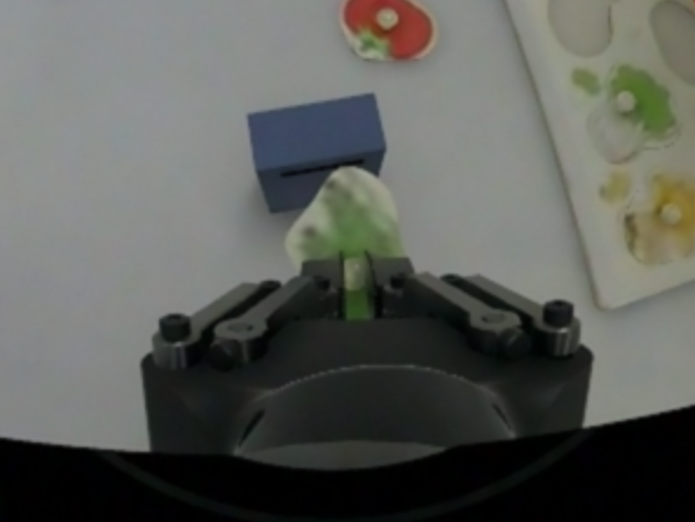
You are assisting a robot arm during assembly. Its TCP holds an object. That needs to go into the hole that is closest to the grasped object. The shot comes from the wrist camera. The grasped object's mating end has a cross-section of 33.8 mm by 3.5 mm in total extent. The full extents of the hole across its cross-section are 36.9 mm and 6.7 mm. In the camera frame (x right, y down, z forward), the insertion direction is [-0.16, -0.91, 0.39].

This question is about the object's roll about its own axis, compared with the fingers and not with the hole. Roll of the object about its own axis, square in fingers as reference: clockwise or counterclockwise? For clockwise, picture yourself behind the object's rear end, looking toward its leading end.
Counterclockwise

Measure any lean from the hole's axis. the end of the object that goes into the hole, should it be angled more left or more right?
left

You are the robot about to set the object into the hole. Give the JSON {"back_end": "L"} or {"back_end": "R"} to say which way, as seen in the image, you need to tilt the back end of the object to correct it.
{"back_end": "R"}

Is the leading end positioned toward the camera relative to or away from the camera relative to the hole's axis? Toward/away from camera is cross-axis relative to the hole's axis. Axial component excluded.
Toward

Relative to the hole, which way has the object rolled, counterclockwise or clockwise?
Counterclockwise

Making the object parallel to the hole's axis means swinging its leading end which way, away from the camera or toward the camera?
Away
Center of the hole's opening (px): [323, 168]
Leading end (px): [347, 167]
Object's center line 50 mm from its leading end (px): [358, 298]
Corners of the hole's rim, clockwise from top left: [280, 173], [365, 158], [364, 163], [281, 177]
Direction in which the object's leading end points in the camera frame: [-0.08, -0.98, 0.20]
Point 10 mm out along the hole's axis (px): [327, 190]
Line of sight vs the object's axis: 84°
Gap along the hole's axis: 10.6 mm
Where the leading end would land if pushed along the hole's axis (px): [342, 141]
